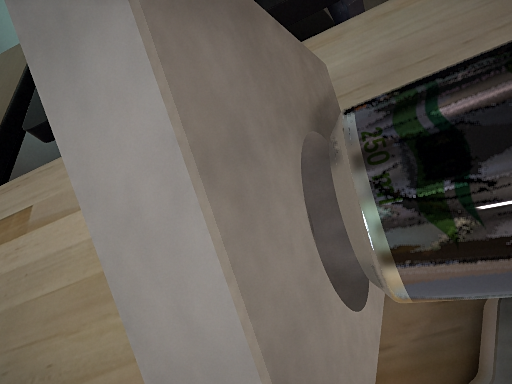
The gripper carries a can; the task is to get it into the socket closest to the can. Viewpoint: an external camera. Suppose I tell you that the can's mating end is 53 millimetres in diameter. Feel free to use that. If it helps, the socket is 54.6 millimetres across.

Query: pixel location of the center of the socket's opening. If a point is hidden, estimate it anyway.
(340, 215)
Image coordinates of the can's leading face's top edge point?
(335, 129)
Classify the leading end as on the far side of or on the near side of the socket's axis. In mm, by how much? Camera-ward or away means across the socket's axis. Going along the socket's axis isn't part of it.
Near side, 4 mm
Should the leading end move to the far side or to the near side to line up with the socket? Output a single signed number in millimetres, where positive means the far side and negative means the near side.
4
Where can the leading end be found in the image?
(356, 204)
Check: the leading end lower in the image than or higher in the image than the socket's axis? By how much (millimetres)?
Higher, 2 mm
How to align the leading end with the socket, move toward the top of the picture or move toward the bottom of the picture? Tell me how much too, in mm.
Down, 2 mm
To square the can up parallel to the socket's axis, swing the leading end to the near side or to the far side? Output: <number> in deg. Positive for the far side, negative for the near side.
1.3
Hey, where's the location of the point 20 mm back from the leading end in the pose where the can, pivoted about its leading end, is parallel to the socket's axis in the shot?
(437, 185)
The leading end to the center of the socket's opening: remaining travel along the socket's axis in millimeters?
6 mm
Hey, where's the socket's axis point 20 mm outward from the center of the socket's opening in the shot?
(412, 199)
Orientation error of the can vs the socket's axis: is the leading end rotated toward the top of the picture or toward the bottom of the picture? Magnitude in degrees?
0.0°
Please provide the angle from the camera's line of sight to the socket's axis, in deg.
75.3°
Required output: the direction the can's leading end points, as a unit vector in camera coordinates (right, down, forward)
[-0.84, 0.26, 0.48]
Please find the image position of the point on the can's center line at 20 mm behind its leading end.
(437, 185)
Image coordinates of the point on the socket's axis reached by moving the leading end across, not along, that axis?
(361, 210)
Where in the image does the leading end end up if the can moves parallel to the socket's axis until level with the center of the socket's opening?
(335, 209)
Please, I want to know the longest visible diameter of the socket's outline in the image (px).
186 px
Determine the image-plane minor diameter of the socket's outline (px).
50 px
